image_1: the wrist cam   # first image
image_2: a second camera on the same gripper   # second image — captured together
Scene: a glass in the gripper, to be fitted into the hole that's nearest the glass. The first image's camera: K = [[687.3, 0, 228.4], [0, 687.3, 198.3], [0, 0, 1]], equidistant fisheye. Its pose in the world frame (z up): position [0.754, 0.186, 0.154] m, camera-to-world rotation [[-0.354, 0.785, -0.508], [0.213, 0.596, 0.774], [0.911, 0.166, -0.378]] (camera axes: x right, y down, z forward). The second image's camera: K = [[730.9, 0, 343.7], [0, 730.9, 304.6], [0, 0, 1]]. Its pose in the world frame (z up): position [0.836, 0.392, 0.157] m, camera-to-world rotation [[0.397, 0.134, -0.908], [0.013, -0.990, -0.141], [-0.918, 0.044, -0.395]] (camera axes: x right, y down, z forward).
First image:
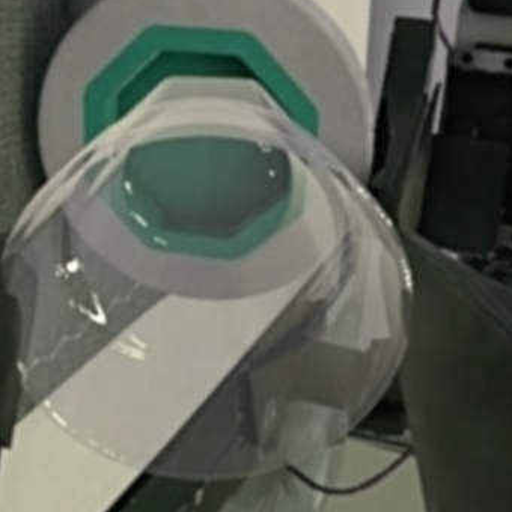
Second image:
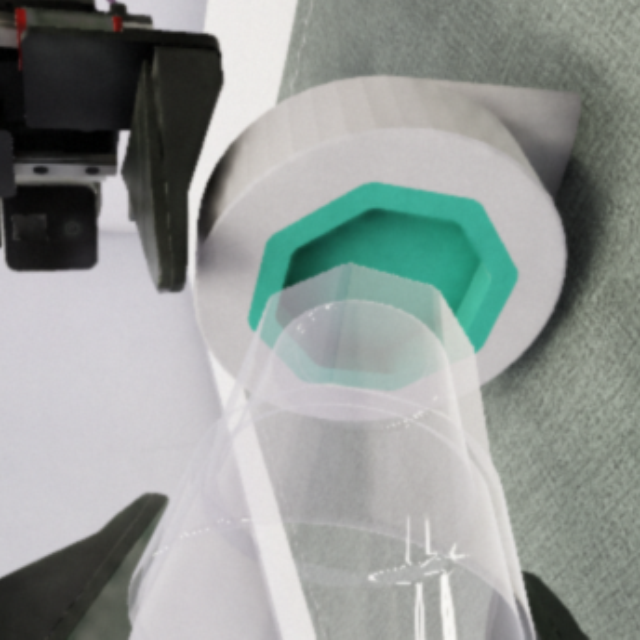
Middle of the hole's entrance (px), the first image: [194, 147]
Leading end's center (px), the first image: [208, 174]
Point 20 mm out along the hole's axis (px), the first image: [179, 165]
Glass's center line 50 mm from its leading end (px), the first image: [206, 243]
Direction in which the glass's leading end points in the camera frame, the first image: [-0.02, -0.37, 0.93]
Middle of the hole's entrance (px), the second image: [383, 299]
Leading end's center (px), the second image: [362, 353]
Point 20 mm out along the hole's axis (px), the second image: [393, 340]
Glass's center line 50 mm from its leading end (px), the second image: [345, 487]
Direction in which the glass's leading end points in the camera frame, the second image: [0.10, -0.61, 0.79]
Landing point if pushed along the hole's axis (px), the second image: [350, 296]
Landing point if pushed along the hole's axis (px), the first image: [226, 149]
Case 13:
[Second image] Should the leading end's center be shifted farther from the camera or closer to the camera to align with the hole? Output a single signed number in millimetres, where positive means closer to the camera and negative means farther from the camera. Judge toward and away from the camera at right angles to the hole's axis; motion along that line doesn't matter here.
-4
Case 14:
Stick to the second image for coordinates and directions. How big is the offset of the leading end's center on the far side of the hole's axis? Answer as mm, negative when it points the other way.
-4
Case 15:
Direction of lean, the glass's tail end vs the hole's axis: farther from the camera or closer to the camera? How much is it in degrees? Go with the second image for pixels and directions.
Closer, 5 degrees
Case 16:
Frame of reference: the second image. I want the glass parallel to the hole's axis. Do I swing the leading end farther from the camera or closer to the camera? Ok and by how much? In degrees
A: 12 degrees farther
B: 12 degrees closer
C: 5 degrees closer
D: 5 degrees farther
C
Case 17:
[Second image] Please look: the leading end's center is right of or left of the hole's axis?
Left
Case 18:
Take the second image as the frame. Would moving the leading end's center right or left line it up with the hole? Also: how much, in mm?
Right, 10 mm
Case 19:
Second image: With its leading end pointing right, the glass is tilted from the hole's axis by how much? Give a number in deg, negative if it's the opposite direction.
+12
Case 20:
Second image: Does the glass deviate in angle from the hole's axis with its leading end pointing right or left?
Right
